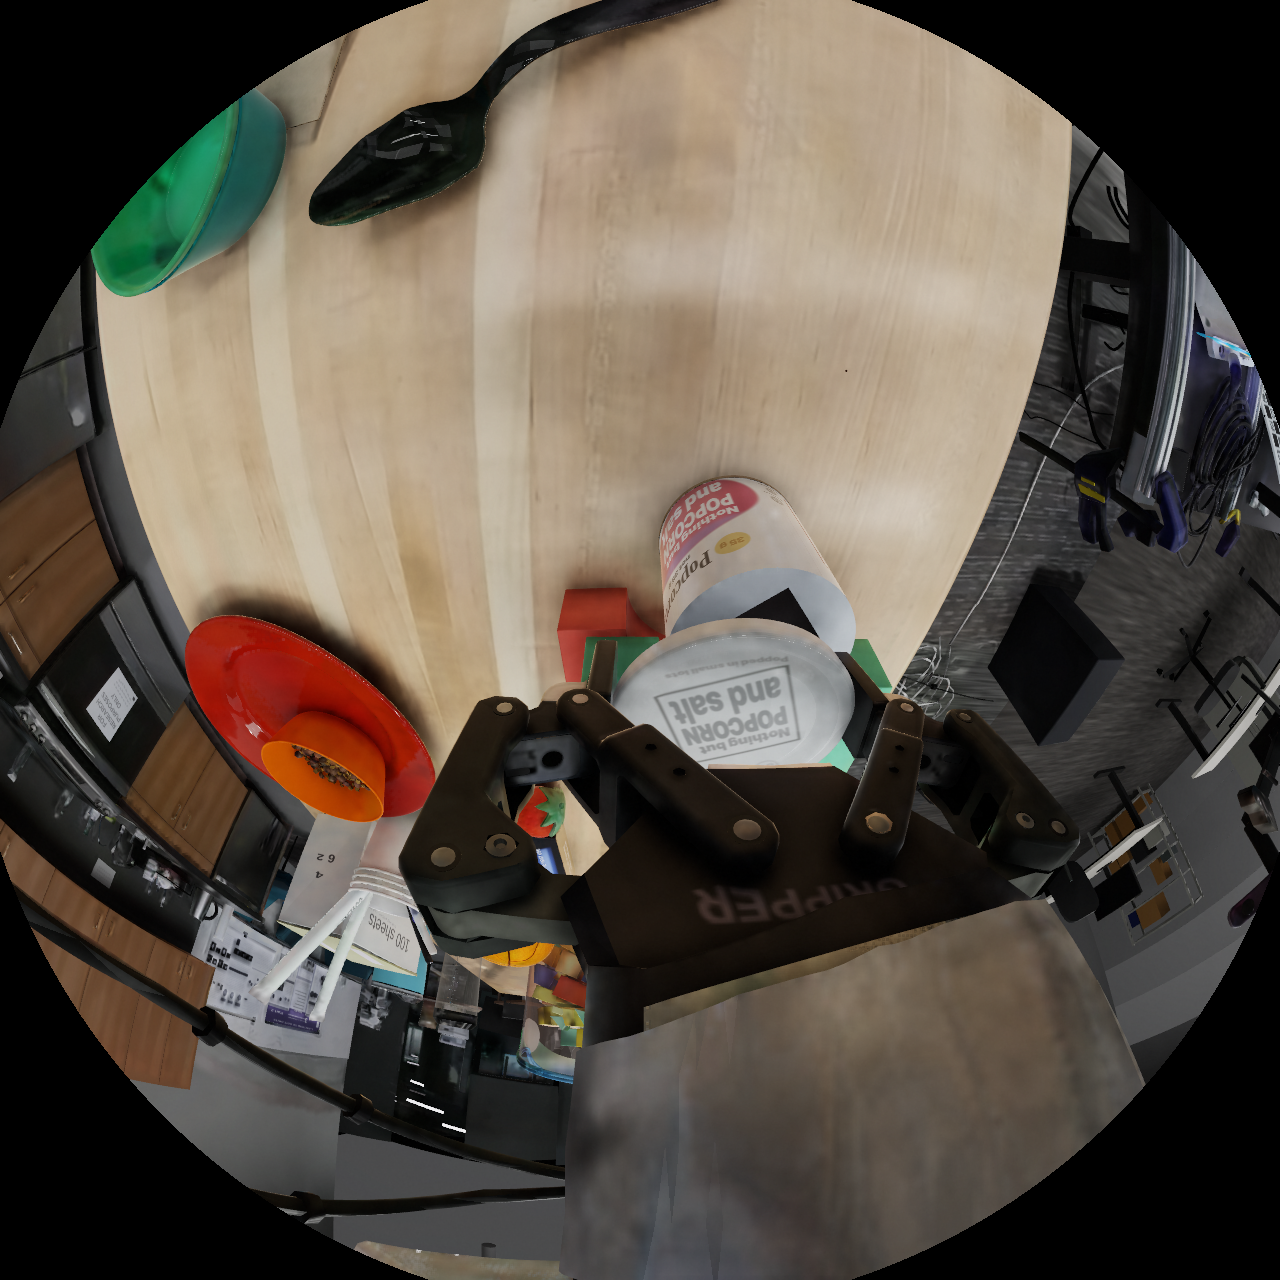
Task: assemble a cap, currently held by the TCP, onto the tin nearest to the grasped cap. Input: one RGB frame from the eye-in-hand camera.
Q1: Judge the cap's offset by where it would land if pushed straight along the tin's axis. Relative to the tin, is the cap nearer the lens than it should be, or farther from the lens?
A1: Nearer
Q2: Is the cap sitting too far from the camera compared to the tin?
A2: No
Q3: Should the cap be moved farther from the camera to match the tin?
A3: Yes
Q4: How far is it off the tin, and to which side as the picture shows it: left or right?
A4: 16.4 mm to the left
